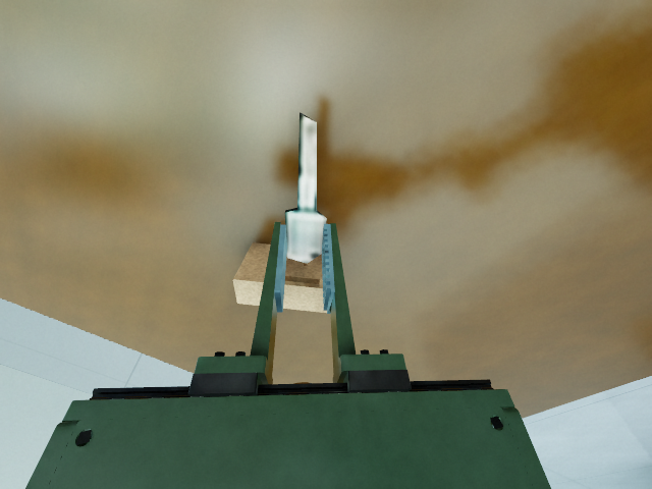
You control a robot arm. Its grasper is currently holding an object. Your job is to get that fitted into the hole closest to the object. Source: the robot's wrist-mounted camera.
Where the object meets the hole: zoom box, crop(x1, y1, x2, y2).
crop(200, 80, 420, 300)
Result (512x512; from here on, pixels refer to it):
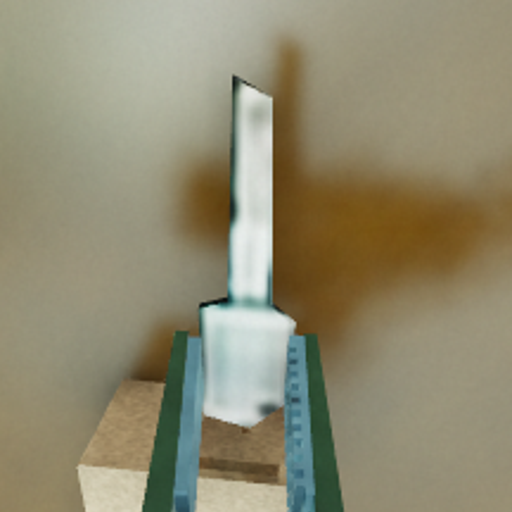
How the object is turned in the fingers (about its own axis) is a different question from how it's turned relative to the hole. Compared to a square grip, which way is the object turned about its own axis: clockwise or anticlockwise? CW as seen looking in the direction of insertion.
Clockwise
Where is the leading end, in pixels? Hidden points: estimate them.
(244, 424)
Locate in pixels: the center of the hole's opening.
(236, 466)
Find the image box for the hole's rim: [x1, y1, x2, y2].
[193, 456, 279, 476]
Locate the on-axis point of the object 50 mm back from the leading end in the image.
(246, 265)
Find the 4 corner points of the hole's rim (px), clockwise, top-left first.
(196, 456), (279, 465), (278, 476), (193, 467)
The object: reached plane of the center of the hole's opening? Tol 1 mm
No
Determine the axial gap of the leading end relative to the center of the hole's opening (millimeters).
16.8 mm
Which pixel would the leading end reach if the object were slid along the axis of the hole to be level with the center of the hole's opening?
(243, 466)
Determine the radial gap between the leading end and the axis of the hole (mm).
2.0 mm
